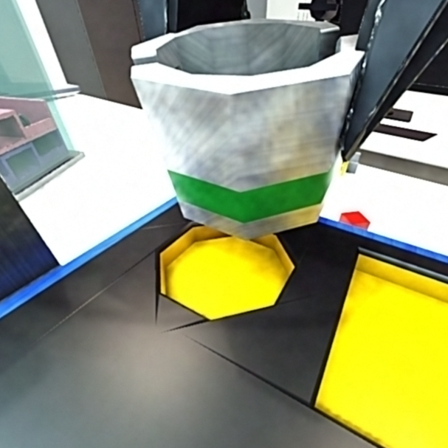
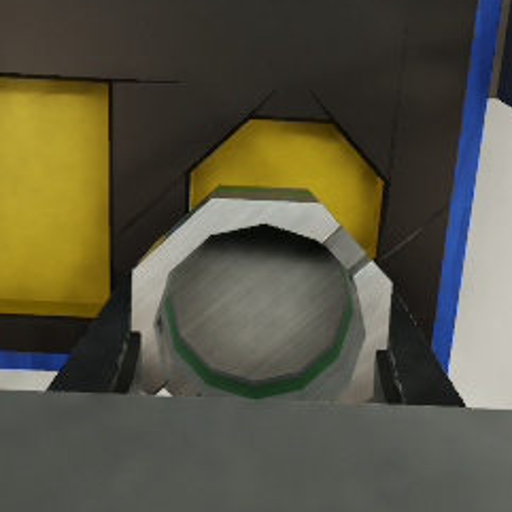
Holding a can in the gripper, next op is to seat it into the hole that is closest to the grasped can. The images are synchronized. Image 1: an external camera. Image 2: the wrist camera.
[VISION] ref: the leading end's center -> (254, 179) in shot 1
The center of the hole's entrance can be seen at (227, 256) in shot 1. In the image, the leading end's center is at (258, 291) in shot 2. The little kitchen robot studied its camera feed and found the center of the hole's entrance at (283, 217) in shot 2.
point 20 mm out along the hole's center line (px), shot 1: (225, 206)
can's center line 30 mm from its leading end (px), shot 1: (247, 43)
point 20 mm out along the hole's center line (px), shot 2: (286, 248)
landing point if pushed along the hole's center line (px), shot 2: (258, 244)
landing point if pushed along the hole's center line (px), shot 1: (250, 250)
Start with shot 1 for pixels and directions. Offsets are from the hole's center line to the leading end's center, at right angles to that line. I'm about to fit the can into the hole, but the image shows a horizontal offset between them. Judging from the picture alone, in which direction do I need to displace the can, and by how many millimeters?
Left, 8 mm.
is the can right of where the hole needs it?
yes
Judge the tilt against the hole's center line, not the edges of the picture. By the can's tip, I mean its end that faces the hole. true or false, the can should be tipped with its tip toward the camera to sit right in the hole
true
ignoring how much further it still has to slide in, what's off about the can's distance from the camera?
it's too far
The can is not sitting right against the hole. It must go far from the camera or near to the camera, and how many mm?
Near to the camera, by 3 mm.
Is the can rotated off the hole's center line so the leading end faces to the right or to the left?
right
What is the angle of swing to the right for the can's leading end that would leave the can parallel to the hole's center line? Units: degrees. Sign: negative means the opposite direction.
-6
